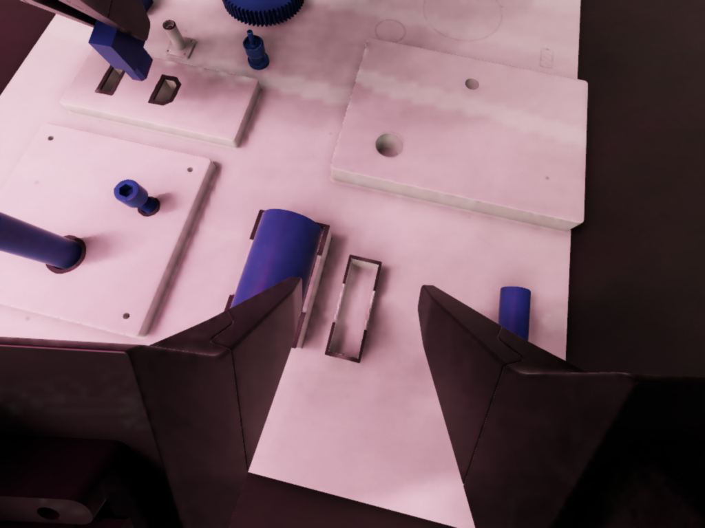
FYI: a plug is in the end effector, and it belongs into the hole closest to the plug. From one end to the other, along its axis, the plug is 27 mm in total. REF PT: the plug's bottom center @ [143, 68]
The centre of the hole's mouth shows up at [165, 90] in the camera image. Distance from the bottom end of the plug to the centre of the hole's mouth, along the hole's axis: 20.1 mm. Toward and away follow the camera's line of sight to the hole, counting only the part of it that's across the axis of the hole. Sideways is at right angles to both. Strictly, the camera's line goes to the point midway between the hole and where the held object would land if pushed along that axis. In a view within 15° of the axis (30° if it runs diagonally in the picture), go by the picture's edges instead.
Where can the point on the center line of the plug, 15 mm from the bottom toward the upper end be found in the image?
[123, 46]
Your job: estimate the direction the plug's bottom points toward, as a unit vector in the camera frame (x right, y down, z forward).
[0.02, 0.15, 0.99]
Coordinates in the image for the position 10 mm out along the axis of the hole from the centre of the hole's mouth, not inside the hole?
[156, 77]
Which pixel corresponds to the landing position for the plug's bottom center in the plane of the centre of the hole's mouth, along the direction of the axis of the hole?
[163, 95]
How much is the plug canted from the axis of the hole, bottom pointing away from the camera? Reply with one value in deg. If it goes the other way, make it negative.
4
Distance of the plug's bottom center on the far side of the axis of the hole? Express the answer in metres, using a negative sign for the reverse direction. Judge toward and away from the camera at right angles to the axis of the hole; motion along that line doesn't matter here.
-0.0028
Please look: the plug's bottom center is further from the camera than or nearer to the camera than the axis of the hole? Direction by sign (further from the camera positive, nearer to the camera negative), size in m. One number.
-0.0028
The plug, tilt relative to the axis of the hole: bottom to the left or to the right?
right
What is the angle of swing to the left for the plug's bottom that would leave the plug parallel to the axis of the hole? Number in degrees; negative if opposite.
6
